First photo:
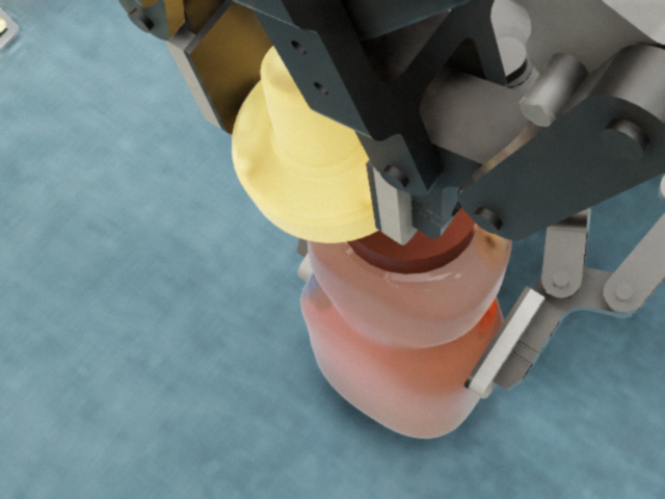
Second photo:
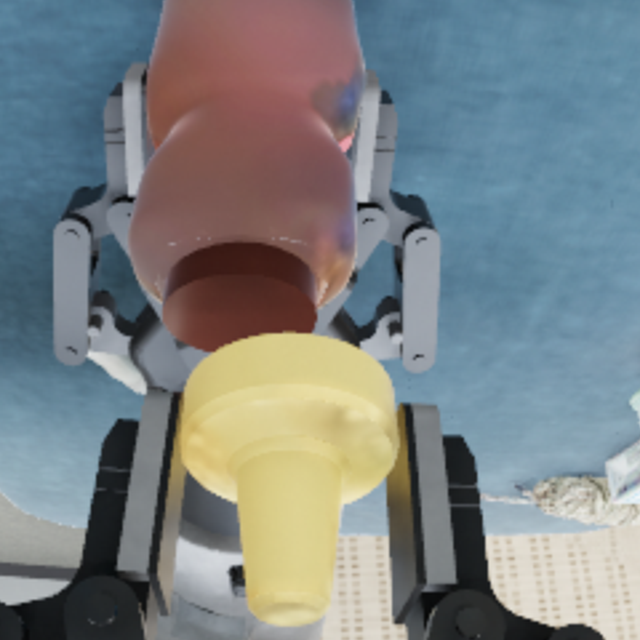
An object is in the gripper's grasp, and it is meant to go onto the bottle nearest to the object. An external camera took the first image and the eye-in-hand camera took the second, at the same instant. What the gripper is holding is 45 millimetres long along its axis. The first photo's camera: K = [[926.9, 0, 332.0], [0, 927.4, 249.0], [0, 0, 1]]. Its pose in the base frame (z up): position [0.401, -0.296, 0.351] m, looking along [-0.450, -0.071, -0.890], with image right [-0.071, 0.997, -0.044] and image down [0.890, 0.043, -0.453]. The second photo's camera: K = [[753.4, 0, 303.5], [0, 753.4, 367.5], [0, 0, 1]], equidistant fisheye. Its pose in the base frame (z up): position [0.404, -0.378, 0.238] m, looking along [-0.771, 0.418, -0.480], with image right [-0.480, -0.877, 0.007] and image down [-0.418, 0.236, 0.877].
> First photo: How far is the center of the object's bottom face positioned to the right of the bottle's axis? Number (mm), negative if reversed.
-18

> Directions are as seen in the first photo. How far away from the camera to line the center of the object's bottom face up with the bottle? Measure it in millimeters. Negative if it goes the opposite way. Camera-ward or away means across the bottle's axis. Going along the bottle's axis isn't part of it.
6

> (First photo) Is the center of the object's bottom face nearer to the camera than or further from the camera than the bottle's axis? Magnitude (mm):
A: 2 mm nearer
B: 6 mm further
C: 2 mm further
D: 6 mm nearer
D

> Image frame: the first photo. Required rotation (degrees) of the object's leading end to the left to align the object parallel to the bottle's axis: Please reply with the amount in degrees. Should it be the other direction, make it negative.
5

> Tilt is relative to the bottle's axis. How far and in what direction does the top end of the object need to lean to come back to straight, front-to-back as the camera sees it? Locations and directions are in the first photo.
9° away from the camera

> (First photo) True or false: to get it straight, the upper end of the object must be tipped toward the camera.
False
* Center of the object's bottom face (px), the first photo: (334, 157)
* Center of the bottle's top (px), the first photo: (409, 196)
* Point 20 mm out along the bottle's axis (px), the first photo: (411, 154)
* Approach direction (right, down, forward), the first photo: [0.04, 0.45, 0.89]
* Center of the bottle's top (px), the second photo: (239, 319)
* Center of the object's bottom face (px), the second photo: (289, 401)
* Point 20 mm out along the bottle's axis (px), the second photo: (236, 396)
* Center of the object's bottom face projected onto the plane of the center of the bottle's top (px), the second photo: (290, 282)
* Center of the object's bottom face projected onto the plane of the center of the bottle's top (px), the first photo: (339, 217)

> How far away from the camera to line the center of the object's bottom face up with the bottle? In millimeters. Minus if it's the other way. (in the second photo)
15

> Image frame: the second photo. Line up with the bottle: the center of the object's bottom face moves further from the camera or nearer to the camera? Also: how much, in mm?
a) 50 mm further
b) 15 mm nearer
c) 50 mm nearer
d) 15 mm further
d
